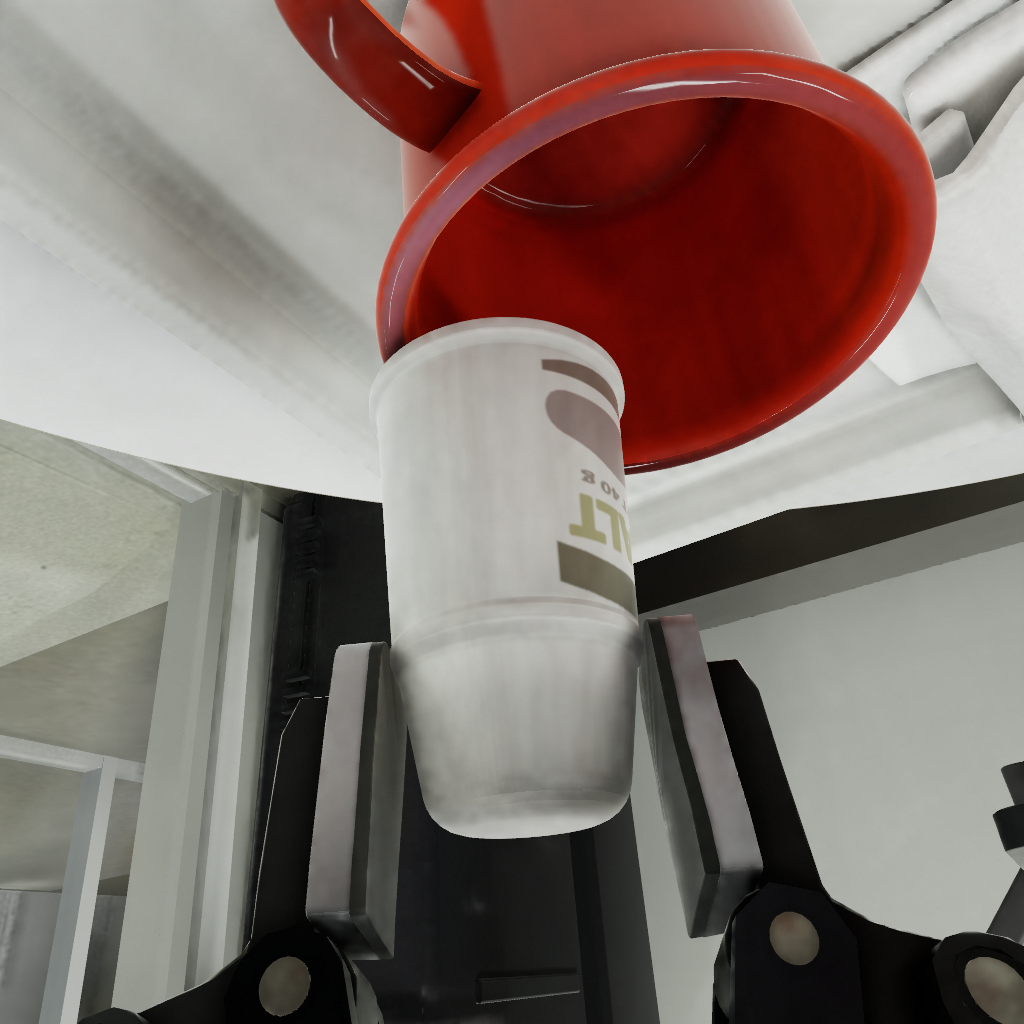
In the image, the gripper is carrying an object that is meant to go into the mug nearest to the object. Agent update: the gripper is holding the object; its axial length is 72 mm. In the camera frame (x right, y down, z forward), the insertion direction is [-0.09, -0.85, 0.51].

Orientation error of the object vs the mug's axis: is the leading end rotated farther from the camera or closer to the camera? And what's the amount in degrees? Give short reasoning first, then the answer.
Leading end at (497, 404)
50 mm back along its center line: (518, 670)
If it were straight, that would be at (524, 667)
The difference has a component of 2.8 px farther from the camera
At about 2.46 px/mm, that's 2.8 / 2.46 = 1.1 mm
Its tail end leans asin(1.1 / 50) = 1° that way, so its leading end points closer to the camera
So: closer, 1 degree
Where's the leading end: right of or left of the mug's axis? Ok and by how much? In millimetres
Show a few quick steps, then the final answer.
Leading end at (497, 404), mug at (652, 329)
Gap along the axis ≈ 2.9 mm
Pushed straight in, it lands at (495, 392)
Its miss has a component of 165.2 px left
Scale that way ≈ 5.7 px/mm
Offset = 165.2 / 5.7 = 29.0 mm
So: left, 29.0 mm
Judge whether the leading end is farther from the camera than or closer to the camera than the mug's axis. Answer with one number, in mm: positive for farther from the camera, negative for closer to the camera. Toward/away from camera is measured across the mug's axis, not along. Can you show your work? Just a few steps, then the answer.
Leading end at (497, 404), mug at (652, 329)
Gap along the axis ≈ 2.9 mm
Pushed straight in, it lands at (495, 392)
Its miss has a component of 31.6 px farther from the camera
Scale that way ≈ 3.76 px/mm
Offset = 31.6 / 3.76 = 8.4 mm
So: 8.4
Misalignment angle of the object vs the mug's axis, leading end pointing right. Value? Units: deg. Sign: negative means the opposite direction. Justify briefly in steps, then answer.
Leading end at (497, 404)
50 mm back along its center line: (518, 670)
If it were straight, that would be at (524, 667)
The difference has a component of 8.0 px left
At about 6.64 px/mm, that's 8.0 / 6.64 = 1.2 mm
Its tail end leans asin(1.2 / 50) = 1° that way, so its leading end points right
So: 1
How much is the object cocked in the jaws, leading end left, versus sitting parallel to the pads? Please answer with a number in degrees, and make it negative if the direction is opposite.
0
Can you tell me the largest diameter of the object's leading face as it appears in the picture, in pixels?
254 px
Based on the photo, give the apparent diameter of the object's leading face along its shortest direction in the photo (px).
156 px
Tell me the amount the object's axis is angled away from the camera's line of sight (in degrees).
53 degrees
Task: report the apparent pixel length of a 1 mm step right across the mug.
6.0
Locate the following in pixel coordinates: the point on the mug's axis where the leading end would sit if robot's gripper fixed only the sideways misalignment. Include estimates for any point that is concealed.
(655, 342)
